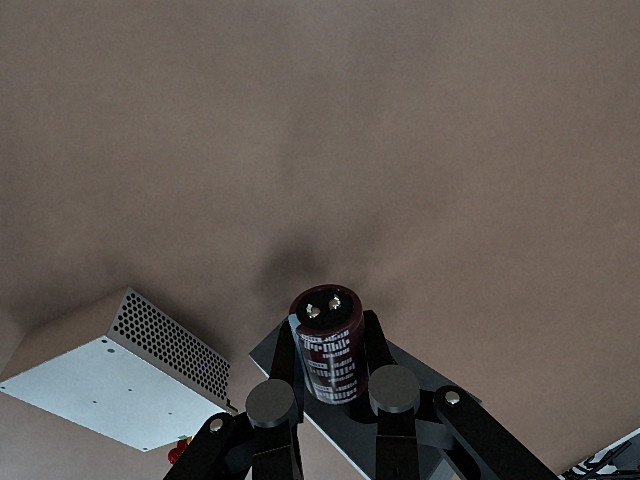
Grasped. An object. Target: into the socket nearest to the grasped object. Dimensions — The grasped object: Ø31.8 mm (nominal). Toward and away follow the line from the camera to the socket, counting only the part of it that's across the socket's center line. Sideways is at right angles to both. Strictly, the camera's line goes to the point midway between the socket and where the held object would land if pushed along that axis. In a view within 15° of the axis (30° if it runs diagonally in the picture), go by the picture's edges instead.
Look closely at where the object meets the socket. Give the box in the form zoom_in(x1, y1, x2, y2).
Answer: zoom_in(220, 270, 420, 470)
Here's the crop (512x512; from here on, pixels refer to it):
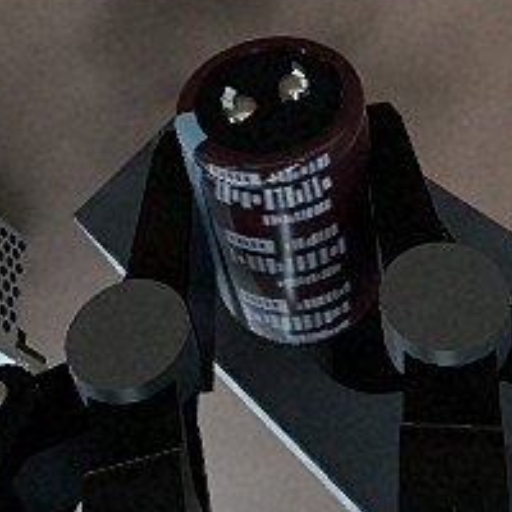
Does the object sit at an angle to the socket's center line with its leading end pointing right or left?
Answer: left
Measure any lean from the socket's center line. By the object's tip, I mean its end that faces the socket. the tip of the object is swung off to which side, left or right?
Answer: left
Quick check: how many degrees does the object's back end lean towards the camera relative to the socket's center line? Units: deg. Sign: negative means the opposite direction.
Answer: -3
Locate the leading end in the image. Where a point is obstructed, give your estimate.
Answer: (301, 270)
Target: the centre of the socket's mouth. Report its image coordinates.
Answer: (383, 301)
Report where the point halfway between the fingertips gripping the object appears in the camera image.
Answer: (283, 161)
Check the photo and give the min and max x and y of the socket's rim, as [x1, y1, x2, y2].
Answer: [297, 221, 472, 393]
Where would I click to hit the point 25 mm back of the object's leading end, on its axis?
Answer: (284, 182)
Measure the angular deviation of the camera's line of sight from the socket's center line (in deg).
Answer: 29
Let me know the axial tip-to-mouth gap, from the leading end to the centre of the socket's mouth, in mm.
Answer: 21
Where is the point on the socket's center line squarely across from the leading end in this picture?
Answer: (357, 251)
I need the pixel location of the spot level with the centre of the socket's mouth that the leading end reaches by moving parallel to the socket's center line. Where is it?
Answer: (330, 318)
